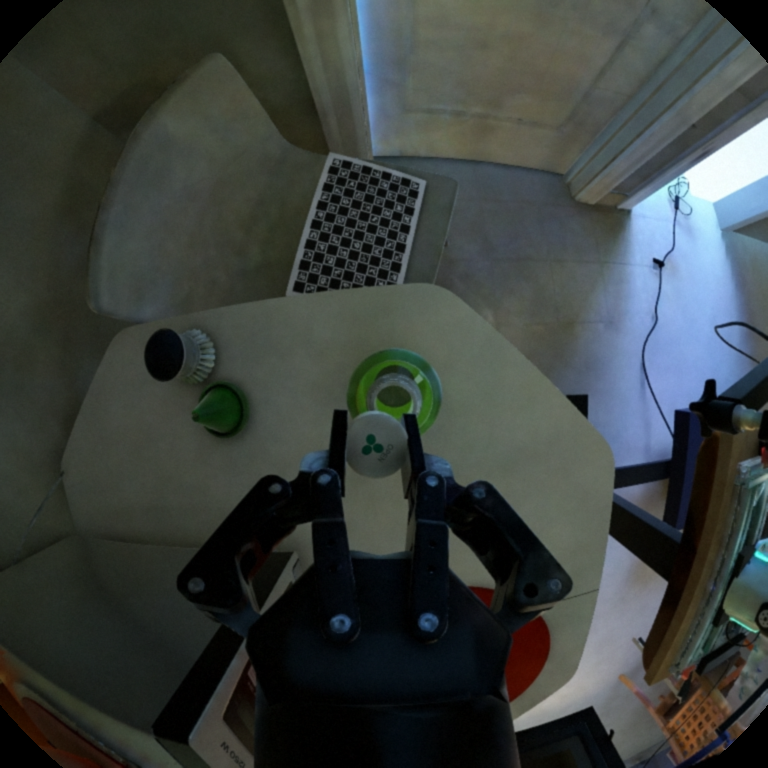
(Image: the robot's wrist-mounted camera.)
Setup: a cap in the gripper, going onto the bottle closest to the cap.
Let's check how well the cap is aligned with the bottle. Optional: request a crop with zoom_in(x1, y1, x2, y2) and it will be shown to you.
zoom_in(250, 330, 450, 530)
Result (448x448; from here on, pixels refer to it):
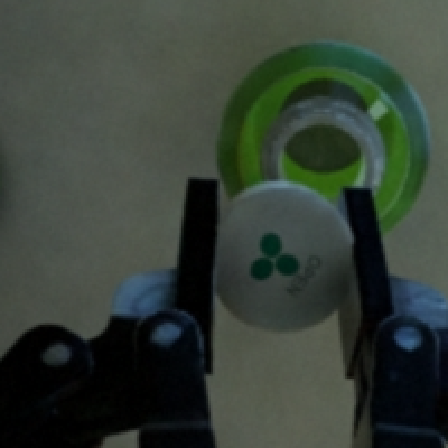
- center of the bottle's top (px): x=322, y=168
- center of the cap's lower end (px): x=278, y=248
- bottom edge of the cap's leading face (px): x=278, y=314
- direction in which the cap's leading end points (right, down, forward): [-0.09, 0.00, 1.00]
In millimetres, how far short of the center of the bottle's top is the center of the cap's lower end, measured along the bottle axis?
Hard to tell from nearly end-on: roughly 5 to 24 mm. A look from the side would settle it.
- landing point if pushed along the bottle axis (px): x=281, y=238
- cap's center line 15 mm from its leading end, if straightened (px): x=273, y=263
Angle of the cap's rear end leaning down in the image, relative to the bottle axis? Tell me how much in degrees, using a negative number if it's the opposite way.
-2
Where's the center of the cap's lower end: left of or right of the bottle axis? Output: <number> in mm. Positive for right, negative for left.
-9
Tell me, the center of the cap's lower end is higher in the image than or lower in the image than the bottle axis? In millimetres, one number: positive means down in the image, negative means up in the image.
+16
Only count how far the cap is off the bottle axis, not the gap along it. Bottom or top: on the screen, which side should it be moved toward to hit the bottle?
top
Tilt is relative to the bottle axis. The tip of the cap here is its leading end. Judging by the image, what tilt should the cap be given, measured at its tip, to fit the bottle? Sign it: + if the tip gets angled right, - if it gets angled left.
7°
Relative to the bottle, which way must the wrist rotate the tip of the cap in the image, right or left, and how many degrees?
Right, 7 degrees
